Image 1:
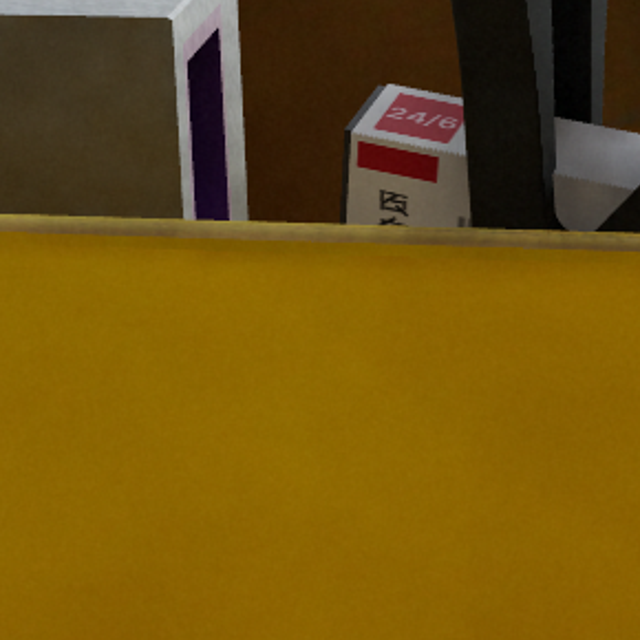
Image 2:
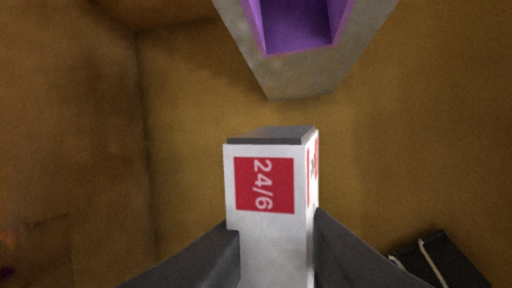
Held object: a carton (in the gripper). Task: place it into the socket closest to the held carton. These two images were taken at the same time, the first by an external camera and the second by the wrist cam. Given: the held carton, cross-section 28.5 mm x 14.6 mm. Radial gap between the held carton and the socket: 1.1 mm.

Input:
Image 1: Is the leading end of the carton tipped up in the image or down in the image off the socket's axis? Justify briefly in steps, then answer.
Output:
Leading end at [356, 206]
10 mm back along its center line: [431, 222]
If it were straight, that would be at [434, 208]
The difference has a component of 13.7 px down in the image
At about 8.01 px/mm, that's 13.7 / 8.01 = 1.7 mm
Its back end leans asin(1.7 / 10) = 10° that way, so its leading end points up in the image
So: up
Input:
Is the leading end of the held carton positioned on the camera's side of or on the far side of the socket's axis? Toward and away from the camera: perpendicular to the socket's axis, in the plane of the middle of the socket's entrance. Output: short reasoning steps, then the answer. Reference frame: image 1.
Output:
Image 1: leading end at [356, 206], socket at [209, 158]
Image 2: leading end at [279, 130], socket at [299, 24]
Let g be the gap along the axis, d the offset away from image 1's camera, and s the offset downward in image 1
s ≈ 5.5 mm
In image 1 it looks 18.6 mm out along the axis: 0.97 g + 0.25 d = 18.6
In image 2 it looks -7.1 mm across the axis (right is positive): 0.93 d - 0.37 s = -7.1
Solving: g = 20.6 mm, d = -5.4 mm
So: camera's side
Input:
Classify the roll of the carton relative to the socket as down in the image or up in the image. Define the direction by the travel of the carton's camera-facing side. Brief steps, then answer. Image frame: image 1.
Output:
Across its leading end, its midline runs from [350, 304] to [361, 105]
Matched to the socket, that would run from [345, 311] to [367, 99]
So it's rolled about 9° down in the image
So: down
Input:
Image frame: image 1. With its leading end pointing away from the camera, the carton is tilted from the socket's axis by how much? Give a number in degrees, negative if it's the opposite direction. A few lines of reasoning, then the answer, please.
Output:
Leading end at [356, 206]
10 mm back along its center line: [431, 222]
If it were straight, that would be at [434, 208]
The difference has a component of 0.9 px towards the camera
At about 1.55 px/mm, that's 0.9 / 1.55 = 0.6 mm
Its back end leans asin(0.6 / 10) = 3° that way, so its leading end points away from the camera
So: 3
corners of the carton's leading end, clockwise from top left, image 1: [380, 81], [369, 278], [331, 331], [342, 130]
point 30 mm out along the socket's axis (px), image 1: [439, 164]
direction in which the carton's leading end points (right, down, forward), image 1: [-0.94, -0.18, 0.29]
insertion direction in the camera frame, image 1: [-0.97, -0.01, 0.23]
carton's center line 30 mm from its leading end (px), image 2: [282, 260]
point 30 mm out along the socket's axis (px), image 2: [318, 171]
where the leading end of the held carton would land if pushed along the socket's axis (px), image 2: [267, 36]
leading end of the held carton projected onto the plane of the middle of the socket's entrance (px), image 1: [197, 201]
